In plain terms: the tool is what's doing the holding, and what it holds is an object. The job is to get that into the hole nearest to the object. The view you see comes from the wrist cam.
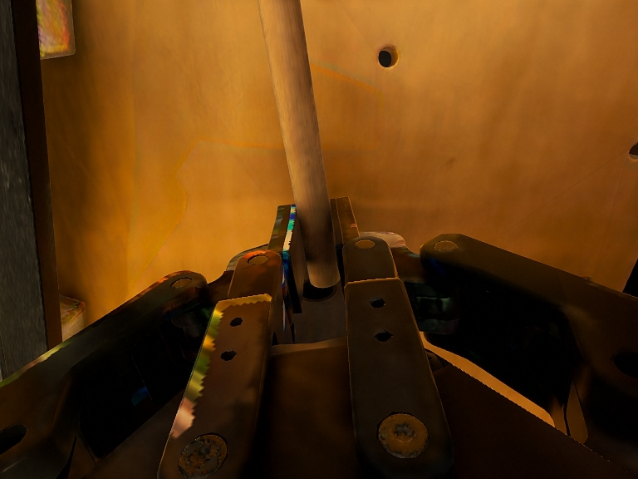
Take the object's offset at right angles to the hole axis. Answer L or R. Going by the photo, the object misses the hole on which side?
R

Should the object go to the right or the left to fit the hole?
It should go to the left.

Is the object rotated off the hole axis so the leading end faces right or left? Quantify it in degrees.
right, 3°

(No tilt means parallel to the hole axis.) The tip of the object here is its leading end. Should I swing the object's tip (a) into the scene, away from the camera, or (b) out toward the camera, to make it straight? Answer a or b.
a

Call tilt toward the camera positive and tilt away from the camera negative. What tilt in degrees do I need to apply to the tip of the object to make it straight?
-2°

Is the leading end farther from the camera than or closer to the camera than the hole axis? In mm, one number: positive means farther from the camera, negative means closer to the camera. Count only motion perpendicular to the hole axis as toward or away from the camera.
0.0
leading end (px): [325, 279]
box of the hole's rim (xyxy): [299, 279, 333, 299]
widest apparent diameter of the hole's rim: 34 px
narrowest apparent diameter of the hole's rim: 20 px
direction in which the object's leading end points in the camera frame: [0.15, 0.88, 0.46]
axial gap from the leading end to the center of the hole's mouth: 3.8 mm
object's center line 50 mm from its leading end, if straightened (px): [312, 149]
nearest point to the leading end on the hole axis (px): [315, 280]
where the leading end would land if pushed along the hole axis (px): [326, 288]
